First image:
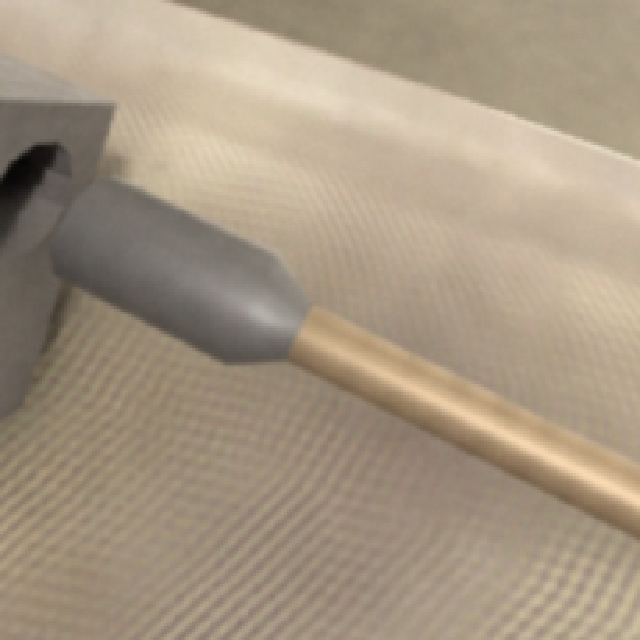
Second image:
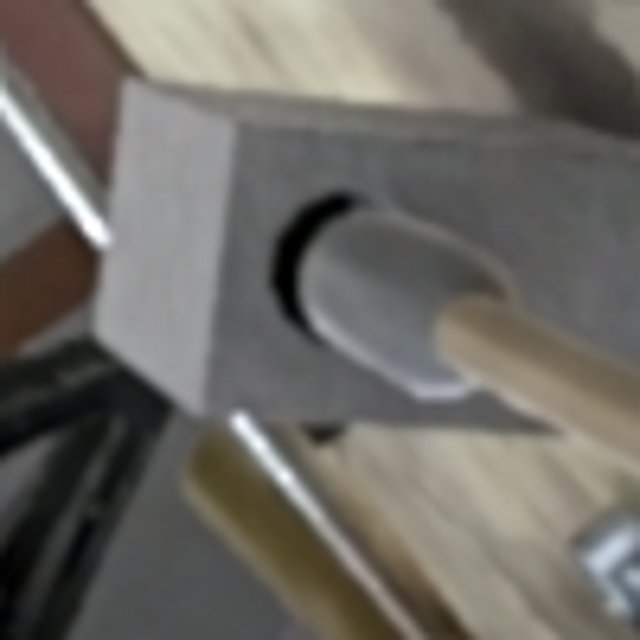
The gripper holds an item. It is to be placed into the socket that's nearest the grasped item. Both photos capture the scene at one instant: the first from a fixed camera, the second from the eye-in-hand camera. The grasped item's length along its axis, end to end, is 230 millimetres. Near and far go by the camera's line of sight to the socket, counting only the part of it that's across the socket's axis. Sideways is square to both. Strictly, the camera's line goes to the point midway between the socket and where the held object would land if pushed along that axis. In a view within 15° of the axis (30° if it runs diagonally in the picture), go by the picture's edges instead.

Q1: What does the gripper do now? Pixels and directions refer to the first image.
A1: It's lined up and straight, so slide it straight in.

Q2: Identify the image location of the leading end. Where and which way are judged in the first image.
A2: [90, 228]

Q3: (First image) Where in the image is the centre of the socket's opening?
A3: [30, 201]

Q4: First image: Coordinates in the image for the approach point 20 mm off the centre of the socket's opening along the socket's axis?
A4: [174, 270]

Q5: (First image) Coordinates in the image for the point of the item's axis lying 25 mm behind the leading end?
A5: [277, 321]

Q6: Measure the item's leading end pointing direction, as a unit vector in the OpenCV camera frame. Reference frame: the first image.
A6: [-0.89, -0.42, 0.16]

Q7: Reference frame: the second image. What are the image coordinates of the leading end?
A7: [371, 280]

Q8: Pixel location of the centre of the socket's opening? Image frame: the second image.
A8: [346, 268]

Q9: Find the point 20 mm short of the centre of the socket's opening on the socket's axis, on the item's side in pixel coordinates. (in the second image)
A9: [411, 302]

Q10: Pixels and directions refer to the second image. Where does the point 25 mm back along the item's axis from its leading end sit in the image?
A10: [460, 327]

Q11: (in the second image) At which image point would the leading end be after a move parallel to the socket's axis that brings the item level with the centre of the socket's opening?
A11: [345, 266]

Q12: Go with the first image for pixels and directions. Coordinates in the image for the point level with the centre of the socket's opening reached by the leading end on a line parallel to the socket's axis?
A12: [32, 200]
